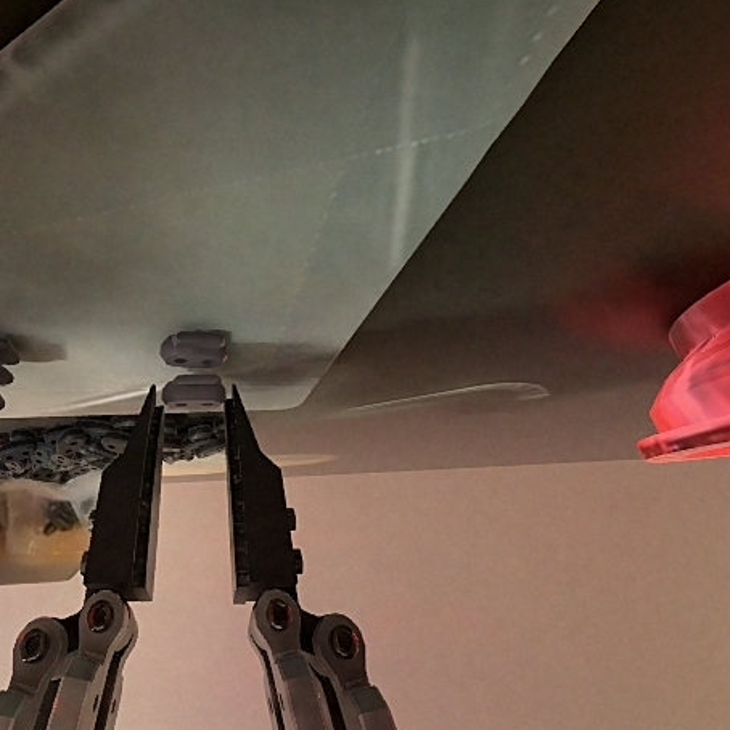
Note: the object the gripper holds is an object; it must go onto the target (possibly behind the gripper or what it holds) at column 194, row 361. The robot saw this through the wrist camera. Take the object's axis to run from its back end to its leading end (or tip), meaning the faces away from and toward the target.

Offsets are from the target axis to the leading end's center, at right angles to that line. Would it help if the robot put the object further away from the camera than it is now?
No

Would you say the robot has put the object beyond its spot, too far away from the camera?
Yes
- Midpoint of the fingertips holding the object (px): (193, 385)

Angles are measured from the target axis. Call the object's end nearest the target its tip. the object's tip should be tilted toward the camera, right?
no

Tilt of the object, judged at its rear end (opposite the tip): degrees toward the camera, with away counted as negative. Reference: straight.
-2°
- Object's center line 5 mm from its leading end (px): (193, 398)
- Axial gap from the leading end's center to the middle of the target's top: 2.8 mm
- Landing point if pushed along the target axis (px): (193, 376)
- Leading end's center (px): (193, 384)
